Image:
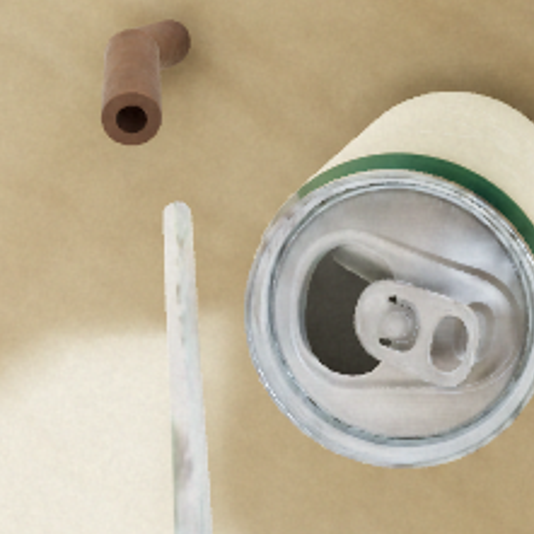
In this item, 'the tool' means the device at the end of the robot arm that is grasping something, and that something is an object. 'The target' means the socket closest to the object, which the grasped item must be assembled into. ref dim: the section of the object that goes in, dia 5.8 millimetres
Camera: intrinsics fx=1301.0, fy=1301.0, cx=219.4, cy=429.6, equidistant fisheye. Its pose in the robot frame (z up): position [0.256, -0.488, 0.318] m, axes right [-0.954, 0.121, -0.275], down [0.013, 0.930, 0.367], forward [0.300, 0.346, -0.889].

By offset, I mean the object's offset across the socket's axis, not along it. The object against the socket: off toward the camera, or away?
away

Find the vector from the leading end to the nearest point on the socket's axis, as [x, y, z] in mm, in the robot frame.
[5.3, -15.8, 7.5]

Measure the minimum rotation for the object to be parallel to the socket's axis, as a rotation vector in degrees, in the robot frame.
[0, 0, 0]

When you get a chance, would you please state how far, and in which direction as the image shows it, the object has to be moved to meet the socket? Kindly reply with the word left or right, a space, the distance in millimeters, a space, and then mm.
left 9.0 mm

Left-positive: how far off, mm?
-9.0 mm

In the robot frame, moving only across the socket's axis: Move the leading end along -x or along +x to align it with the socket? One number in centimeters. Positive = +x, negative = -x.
0.53

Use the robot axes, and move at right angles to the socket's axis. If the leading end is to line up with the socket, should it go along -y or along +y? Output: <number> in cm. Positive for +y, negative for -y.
-1.58

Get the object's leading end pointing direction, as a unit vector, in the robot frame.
[0.27, -0.34, -0.90]

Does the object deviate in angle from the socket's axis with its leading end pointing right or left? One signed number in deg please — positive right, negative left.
0.4
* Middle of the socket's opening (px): [131, 119]
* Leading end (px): [177, 213]
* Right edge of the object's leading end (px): [191, 213]
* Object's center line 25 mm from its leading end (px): [180, 278]
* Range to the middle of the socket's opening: 27.9 cm
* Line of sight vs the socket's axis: 25.9°
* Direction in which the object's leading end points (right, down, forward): [-0.05, -0.64, 0.77]
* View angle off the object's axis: 30.4°
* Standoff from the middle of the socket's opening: 1.36 cm
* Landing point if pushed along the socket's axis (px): [175, 182]
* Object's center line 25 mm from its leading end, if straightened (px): [181, 278]
